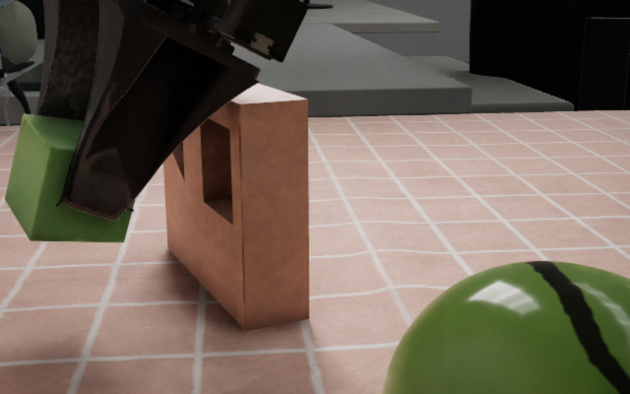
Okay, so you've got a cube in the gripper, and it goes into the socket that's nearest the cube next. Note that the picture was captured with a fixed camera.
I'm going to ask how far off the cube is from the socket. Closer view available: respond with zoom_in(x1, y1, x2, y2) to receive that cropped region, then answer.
zoom_in(0, 20, 330, 350)
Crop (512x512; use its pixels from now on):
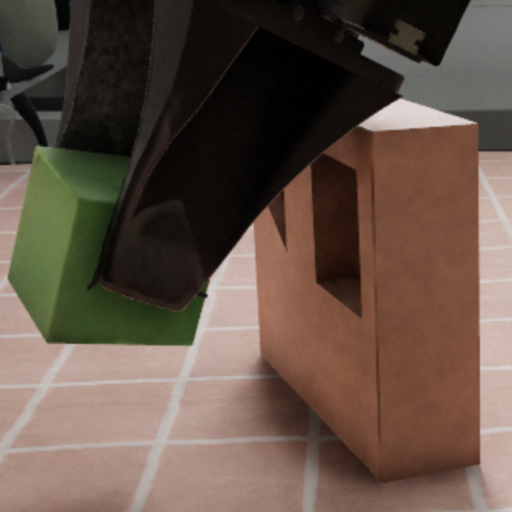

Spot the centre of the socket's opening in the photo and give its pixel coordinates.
[335, 230]

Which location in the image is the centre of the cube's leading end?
[184, 251]

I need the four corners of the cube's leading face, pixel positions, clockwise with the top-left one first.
[175, 161], [229, 212], [193, 347], [143, 286]

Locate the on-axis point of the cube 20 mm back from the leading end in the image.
[103, 244]

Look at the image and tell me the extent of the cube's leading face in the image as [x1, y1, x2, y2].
[143, 161, 229, 347]

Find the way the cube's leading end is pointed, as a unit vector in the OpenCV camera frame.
[0.79, 0.08, 0.61]

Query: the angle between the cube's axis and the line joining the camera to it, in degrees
66

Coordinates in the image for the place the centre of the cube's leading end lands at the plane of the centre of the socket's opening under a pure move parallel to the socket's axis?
[325, 236]

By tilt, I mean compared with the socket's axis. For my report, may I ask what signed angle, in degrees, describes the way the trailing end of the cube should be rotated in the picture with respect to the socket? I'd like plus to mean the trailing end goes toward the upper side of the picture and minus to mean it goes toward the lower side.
-11°

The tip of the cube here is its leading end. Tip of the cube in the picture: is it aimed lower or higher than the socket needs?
lower

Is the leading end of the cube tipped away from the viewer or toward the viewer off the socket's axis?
Away

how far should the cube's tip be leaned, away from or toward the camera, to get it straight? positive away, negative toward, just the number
-14°

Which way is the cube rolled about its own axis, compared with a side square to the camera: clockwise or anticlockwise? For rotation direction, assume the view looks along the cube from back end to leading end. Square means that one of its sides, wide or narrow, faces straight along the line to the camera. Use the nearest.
Clockwise

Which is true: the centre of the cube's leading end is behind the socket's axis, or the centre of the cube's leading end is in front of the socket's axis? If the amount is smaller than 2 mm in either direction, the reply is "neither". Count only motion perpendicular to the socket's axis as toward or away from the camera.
Behind

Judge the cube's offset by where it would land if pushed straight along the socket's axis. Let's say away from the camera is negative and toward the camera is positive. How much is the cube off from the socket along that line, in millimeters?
-8 mm

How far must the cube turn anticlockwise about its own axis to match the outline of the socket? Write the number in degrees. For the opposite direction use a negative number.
+11

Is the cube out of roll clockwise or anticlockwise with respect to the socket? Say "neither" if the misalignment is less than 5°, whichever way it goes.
Clockwise

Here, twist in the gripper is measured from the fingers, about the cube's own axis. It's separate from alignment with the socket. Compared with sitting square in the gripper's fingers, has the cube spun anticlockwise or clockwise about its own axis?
Clockwise

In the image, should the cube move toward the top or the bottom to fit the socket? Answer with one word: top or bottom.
top

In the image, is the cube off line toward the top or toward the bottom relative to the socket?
Toward the bottom
